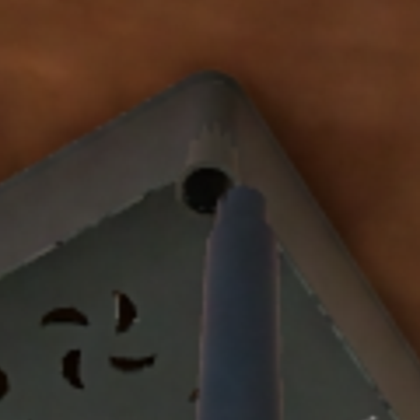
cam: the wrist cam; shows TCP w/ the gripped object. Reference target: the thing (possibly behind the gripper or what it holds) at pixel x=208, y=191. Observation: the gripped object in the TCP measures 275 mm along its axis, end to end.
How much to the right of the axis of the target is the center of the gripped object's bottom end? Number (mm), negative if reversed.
+8
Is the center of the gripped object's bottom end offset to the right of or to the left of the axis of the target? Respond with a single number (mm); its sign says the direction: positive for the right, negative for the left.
+8
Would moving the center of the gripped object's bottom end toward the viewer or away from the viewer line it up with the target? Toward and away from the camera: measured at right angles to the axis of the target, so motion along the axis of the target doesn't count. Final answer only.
away
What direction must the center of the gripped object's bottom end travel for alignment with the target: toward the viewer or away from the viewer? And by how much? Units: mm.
4 mm away
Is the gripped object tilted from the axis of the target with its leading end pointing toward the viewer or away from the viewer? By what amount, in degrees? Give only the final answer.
1° toward
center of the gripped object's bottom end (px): (242, 210)
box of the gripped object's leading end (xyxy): [216, 186, 269, 233]
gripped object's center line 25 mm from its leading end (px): (242, 261)
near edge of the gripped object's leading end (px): (243, 186)
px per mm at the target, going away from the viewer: 3.7
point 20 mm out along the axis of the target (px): (207, 227)
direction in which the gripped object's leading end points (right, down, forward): [-0.07, -0.50, 0.86]
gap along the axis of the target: 19 mm
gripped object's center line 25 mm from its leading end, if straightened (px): (243, 259)
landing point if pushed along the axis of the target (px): (242, 175)
